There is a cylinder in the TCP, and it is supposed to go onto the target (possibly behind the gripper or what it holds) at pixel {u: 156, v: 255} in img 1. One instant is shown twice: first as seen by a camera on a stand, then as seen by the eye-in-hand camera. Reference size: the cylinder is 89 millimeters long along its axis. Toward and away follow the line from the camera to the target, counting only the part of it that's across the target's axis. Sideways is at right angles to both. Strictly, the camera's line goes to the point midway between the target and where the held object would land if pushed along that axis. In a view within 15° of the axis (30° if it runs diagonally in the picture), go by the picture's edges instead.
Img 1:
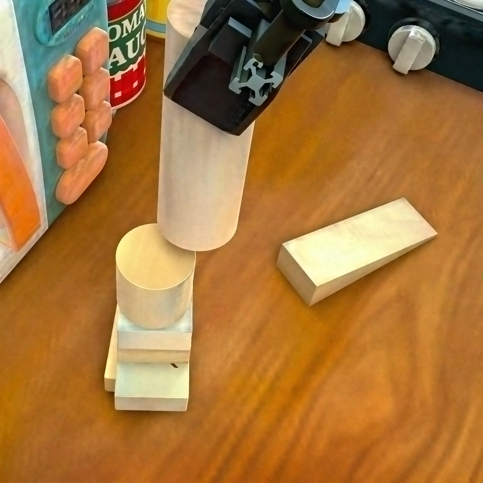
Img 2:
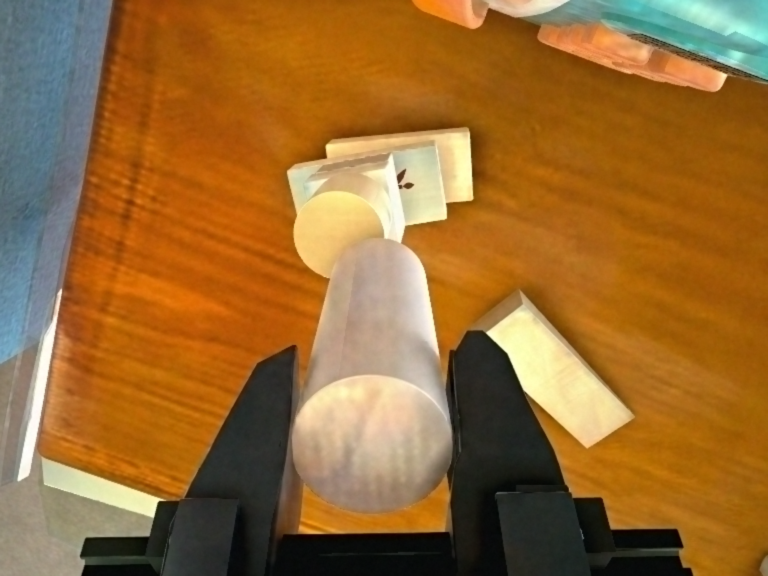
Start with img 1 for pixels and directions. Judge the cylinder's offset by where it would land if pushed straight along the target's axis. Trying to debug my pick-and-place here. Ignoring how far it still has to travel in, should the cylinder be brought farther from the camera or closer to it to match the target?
Closer
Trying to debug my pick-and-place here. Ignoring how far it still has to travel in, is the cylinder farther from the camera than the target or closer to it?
Farther
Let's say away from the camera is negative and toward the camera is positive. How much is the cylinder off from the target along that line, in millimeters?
-11.6 mm
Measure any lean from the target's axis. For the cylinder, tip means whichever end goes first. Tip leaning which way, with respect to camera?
Toward the camera.
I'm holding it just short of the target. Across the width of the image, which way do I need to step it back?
To the left.
